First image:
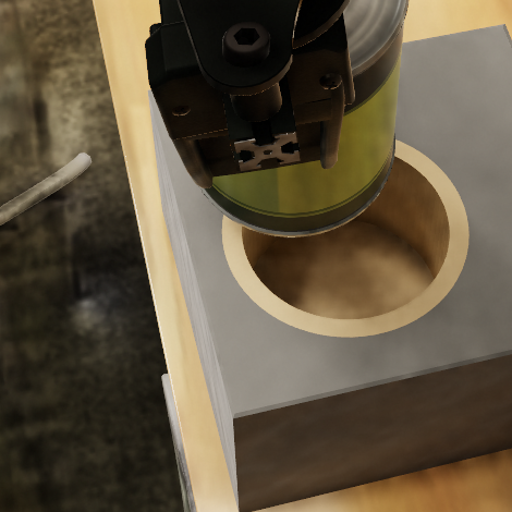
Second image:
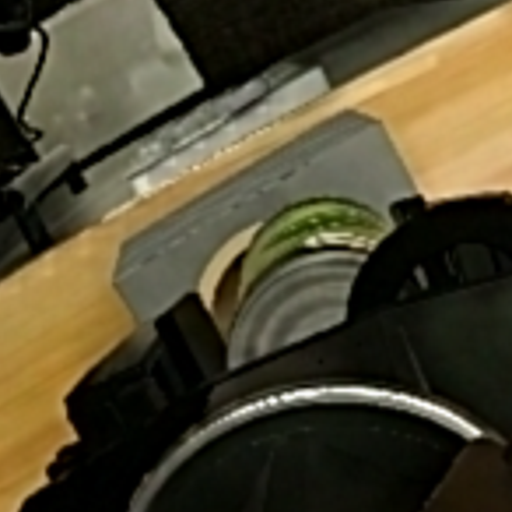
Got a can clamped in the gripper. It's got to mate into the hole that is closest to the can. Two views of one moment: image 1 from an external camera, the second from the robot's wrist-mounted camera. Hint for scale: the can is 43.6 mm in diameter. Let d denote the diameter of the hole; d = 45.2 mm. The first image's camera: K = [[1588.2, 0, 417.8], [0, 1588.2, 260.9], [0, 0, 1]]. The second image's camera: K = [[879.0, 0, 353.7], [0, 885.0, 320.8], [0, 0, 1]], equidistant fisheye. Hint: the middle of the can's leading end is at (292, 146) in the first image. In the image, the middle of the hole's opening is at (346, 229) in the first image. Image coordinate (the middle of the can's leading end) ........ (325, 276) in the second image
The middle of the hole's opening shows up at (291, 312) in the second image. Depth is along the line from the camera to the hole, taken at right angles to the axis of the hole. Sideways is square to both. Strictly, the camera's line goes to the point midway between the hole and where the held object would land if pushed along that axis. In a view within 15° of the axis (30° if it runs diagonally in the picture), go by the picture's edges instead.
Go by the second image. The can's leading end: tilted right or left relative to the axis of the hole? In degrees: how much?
7° right

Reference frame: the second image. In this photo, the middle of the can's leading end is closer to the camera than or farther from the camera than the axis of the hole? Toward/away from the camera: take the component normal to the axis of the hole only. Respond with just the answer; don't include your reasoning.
closer
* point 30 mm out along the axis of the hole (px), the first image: (350, 148)
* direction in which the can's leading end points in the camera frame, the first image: [-0.06, 0.41, 0.91]
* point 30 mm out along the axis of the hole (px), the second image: (307, 347)
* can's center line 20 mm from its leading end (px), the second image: (328, 300)
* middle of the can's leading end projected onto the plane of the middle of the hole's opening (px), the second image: (315, 262)
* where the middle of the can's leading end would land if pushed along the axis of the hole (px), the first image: (292, 189)
